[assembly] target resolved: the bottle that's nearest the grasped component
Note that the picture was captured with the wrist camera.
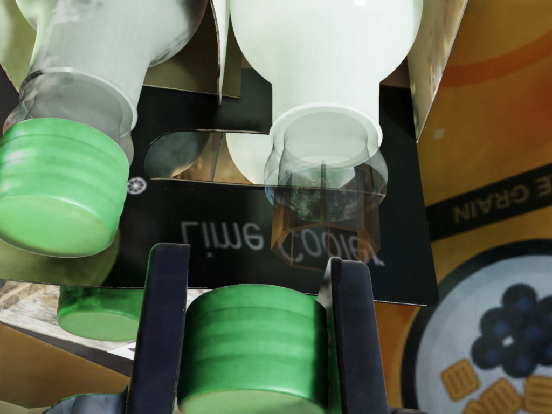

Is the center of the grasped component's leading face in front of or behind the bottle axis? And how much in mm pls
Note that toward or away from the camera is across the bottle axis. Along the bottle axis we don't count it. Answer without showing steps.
In front, 2.5 mm
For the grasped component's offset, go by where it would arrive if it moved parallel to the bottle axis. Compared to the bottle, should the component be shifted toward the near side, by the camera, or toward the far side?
Toward the far side, 2.5 mm.
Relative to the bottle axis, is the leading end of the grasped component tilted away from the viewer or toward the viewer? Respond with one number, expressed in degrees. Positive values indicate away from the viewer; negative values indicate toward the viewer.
5
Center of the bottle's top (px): [325, 249]
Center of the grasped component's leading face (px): [258, 315]
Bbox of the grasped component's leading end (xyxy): [186, 280, 330, 344]
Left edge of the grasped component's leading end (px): [186, 313]
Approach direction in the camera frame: [0.05, -0.85, 0.52]
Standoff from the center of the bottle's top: 15.0 mm
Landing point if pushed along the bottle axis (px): [263, 241]
